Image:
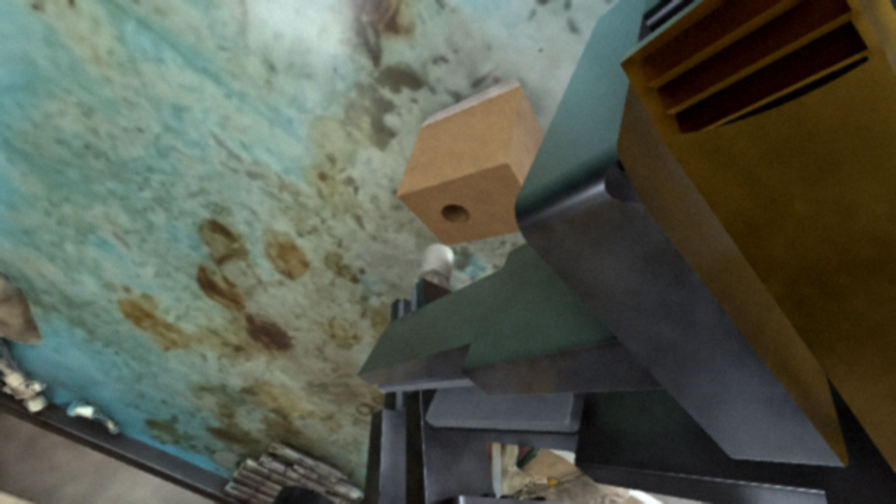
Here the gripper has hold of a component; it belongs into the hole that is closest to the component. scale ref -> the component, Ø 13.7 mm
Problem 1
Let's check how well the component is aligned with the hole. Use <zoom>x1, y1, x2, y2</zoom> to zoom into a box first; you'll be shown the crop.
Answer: <zoom>400, 170, 540, 310</zoom>
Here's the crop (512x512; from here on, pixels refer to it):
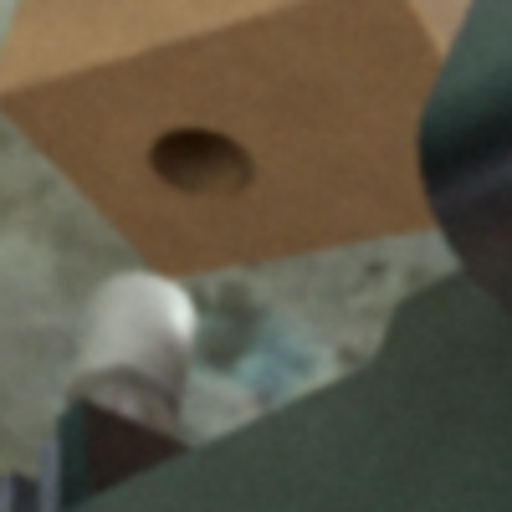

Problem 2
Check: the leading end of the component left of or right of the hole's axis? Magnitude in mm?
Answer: Left, 2.9 mm

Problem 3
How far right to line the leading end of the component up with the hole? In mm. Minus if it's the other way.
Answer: 2.9

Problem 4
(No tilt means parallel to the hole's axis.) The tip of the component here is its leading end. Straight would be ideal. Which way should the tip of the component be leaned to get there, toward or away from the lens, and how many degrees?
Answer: Toward the lens, 18°

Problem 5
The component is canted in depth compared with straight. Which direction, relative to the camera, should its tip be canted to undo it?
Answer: Toward the camera

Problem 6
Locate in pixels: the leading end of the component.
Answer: [142, 314]

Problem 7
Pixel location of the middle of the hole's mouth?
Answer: [202, 164]

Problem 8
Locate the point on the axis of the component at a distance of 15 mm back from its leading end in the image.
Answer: [125, 396]

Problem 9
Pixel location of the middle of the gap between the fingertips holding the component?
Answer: [80, 476]

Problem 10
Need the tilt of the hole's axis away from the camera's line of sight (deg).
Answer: 52°

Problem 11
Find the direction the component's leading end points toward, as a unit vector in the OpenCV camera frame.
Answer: [0.12, -0.63, 0.76]

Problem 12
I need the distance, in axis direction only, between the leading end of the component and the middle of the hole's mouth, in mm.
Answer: 25.2 mm

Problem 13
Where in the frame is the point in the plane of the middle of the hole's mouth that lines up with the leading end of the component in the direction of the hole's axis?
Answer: [181, 159]
